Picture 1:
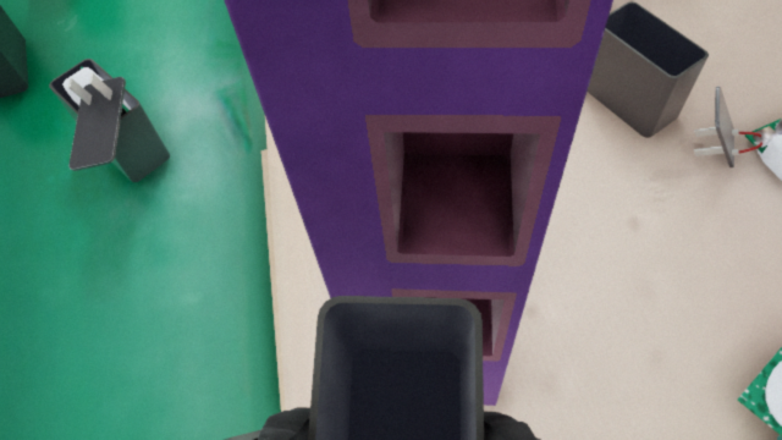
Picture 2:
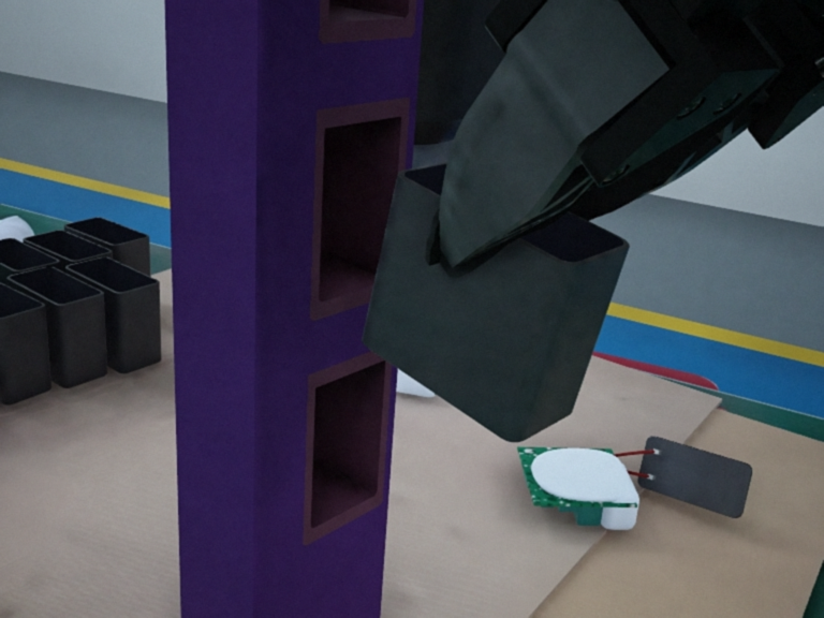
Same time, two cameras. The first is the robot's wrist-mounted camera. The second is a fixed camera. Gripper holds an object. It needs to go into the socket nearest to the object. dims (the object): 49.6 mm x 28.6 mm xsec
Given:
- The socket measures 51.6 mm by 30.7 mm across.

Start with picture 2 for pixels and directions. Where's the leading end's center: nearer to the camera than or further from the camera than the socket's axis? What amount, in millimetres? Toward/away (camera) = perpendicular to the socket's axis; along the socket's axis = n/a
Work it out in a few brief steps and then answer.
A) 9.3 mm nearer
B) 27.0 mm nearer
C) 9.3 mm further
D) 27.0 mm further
Picture 2: leading end at (408, 250), socket at (360, 209)
Picture 1: leading end at (403, 325), socket at (457, 203)
Let g be the gap along the axis, d the offset away from picture 2's camera, and s the offset downward in picture 2
s ≈ 6.1 mm
In picture 2 it looks 15.9 mm out along the axis: 0.74 g + 0.67 d - 0.01 s = 15.9
In picture 1 it looks -11.0 mm across the axis (right is positive): 0.9 d - 0.43 s = -11.0
Solving: g = 30.0 mm, d = -9.3 mm
Final answer: A
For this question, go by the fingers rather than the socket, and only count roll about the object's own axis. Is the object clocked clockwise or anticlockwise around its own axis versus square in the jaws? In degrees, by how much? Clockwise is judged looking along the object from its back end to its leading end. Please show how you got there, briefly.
Across its leading end, its midline runs from (390, 329) to (428, 164)
Square in the fingers, that would run from (389, 329) to (429, 164)
So it's rolled about 1° anticlockwise
Final answer: 1 degree anticlockwise
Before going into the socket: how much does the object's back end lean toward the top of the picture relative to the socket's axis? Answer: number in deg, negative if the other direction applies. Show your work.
Leading end at (408, 250)
50 mm back along its center line: (558, 338)
If it were straight, that would be at (563, 308)
The difference has a component of 30.1 px toward the bottom of the picture
At about 4.18 px/mm, that's 30.1 / 4.18 = 7.2 mm
Its back end leans asin(7.2 / 50) = 8° that way, so its leading end points toward the top of the picture
Final answer: -8
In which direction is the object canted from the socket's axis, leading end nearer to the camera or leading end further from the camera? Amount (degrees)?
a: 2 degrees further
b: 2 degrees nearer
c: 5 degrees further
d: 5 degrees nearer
d
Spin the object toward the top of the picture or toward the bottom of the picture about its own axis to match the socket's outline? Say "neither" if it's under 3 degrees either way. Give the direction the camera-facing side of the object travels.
neither
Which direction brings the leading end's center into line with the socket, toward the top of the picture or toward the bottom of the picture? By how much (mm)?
6.1 mm up
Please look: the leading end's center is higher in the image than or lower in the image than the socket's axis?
Lower
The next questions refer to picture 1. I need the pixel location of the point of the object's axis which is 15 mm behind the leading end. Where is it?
(401, 399)
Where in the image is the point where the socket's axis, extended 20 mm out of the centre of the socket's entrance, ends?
(456, 281)
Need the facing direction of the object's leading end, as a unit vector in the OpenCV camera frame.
[0.03, -0.93, 0.36]
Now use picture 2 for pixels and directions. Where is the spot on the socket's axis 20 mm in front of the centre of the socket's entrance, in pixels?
(410, 227)
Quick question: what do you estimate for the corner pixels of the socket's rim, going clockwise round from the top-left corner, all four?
(324, 128), (401, 116), (390, 279), (318, 303)
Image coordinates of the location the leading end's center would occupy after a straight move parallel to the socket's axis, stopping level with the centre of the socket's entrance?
(332, 222)
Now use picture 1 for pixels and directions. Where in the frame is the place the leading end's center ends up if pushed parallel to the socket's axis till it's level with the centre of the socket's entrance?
(410, 206)
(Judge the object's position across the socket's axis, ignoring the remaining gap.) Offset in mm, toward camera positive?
-2.0 mm
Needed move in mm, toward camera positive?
2.0 mm
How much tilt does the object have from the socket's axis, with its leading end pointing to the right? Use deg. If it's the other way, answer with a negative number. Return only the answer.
-1
